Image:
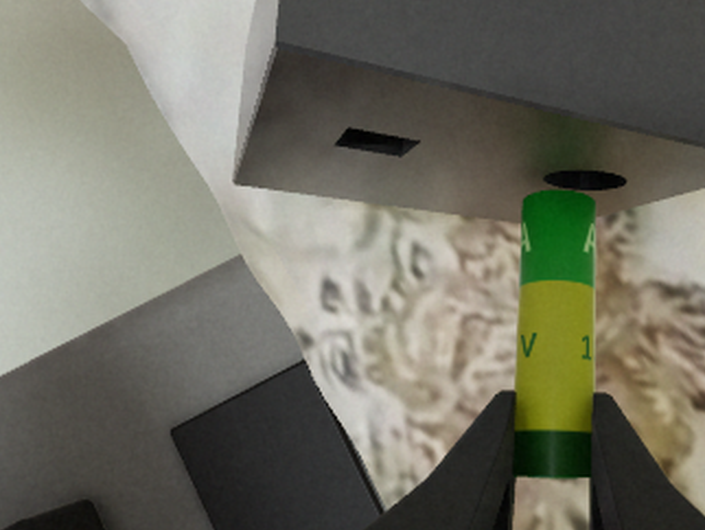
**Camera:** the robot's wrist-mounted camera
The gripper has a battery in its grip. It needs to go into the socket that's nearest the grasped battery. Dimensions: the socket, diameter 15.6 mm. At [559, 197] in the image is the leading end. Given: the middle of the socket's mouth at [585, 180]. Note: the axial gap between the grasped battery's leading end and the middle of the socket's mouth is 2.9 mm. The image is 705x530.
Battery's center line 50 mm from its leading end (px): [552, 474]
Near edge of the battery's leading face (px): [559, 182]
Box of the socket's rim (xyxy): [543, 169, 627, 190]
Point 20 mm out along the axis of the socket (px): [581, 287]
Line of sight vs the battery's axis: 67°
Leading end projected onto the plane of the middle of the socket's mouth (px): [560, 182]
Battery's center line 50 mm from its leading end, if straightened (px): [548, 469]
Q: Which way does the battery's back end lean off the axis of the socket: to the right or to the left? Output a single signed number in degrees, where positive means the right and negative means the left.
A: 1
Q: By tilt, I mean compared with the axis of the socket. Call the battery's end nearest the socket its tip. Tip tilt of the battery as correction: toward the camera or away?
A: As correction, the tip should be tilted 11° toward the camera.
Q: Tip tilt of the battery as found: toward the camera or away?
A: As found, the tip is tilted 11° away from the camera.
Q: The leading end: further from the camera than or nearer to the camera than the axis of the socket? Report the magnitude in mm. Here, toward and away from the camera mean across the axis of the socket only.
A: Further, 2.0 mm
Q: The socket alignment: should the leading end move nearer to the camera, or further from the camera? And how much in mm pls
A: Nearer, 2.0 mm
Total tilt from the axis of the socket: 11°
